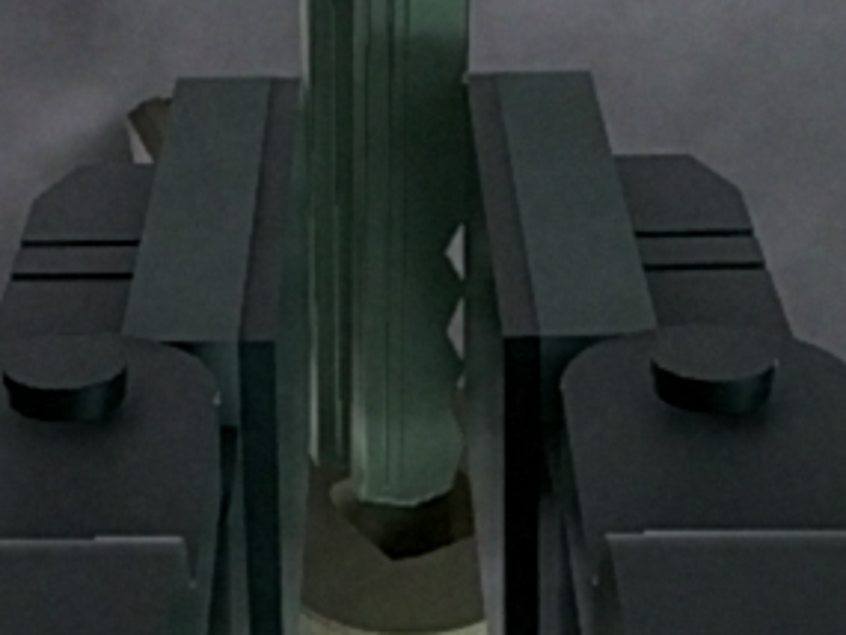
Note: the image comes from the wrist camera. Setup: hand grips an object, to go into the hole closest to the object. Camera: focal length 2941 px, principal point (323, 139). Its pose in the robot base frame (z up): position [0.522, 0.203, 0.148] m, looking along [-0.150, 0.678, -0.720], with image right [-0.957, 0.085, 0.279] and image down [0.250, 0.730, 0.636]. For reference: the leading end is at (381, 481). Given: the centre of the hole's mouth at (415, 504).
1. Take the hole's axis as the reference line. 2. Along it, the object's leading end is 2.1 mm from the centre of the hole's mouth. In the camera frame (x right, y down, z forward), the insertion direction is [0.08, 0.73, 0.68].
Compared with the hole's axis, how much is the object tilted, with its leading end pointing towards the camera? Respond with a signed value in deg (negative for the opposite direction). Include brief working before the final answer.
Leading end at (381, 481)
20 mm back along its center line: (380, 174)
If it were straight, that would be at (354, 236)
The difference has a component of 69.5 px further from the camera
At about 12.91 px/mm, that's 69.5 / 12.91 = 5.4 mm
Its tail end leans asin(5.4 / 20) = 16° that way, so its leading end points nearer to the camera
Final answer: 16
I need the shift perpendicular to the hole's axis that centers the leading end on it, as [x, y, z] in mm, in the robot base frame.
[-1.7, 0.0, 0.6]
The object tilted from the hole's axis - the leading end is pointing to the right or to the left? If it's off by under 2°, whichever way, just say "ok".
Left
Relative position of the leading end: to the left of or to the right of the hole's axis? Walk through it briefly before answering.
Leading end at (381, 481), hole at (415, 504)
Gap along the axis ≈ 2.1 mm
Pushed straight in, it lands at (383, 505)
Its miss has a component of 31.2 px to the left
Scale that way ≈ 17.2 px/mm
Offset = 31.2 / 17.2 = 1.8 mm
Final answer: Left
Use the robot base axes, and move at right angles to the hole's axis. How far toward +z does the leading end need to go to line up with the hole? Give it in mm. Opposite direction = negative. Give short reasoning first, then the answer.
Move to the right ≈ 1.8 mm, along [-0.98, 0.00, 0.22]
Move further from the camera ≈ -0.2 mm, along [-0.22, 0.00, -0.98]
z: 1.8 × 0.22 + -0.2 × -0.98 = 0.6 mm
Final answer: 0.6
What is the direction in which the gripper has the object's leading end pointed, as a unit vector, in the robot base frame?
[0.15, 0.96, 0.24]
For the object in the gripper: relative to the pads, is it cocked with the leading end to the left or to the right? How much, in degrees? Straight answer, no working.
Left, 1°
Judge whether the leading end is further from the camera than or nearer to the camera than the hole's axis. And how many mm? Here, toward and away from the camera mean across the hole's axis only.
Further, 0.2 mm
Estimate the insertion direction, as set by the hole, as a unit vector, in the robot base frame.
[0.00, 1.00, 0.00]
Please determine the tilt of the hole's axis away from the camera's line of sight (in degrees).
40°
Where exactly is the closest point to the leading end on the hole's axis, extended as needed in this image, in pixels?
(412, 480)
